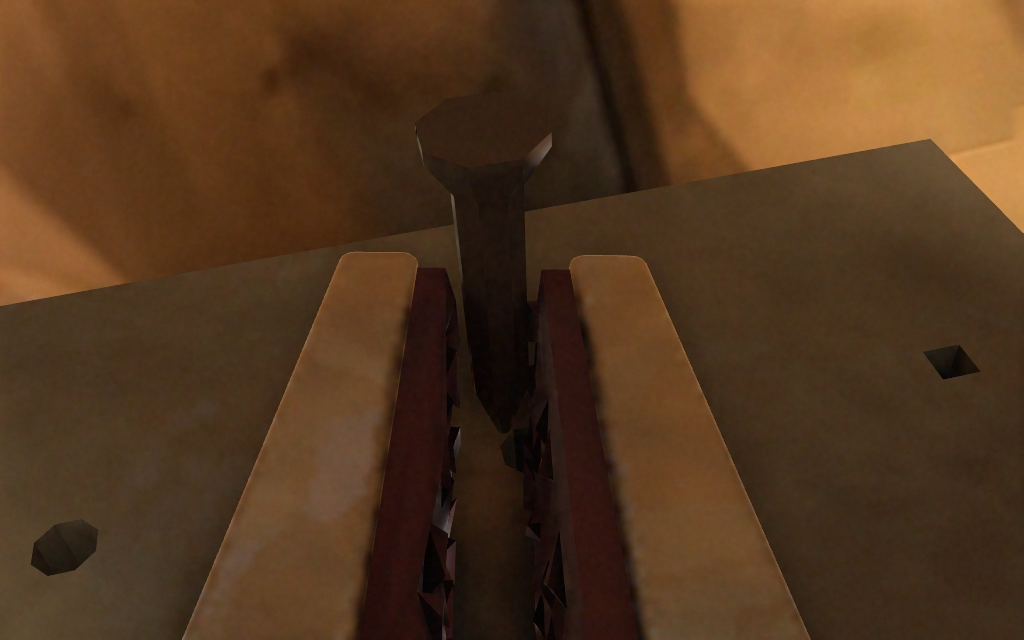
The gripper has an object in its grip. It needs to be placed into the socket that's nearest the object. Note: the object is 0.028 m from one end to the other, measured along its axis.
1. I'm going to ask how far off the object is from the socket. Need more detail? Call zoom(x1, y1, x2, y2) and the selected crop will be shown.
zoom(290, 50, 740, 500)
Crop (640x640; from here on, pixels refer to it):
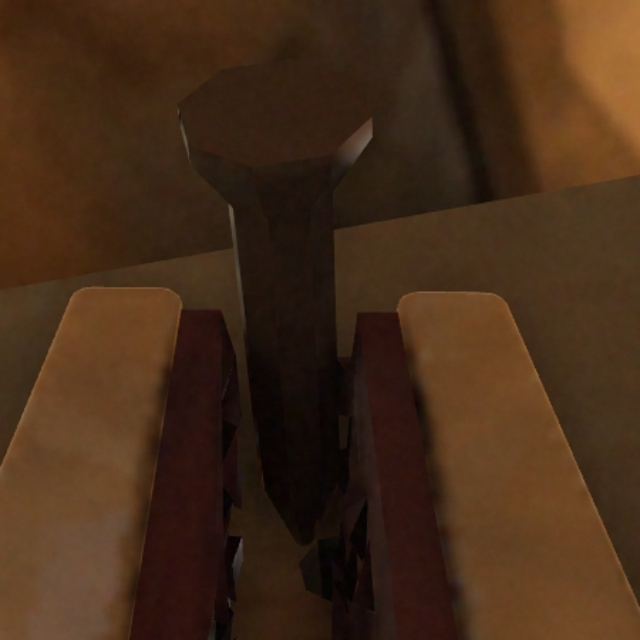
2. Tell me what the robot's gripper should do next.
Shift the object 2.1 mm to the right and 0.7 mm away from the viewer. Then push it straight in.
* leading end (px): (304, 539)
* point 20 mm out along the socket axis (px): (324, 299)
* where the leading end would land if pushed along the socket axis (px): (308, 580)
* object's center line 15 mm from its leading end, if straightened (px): (284, 334)
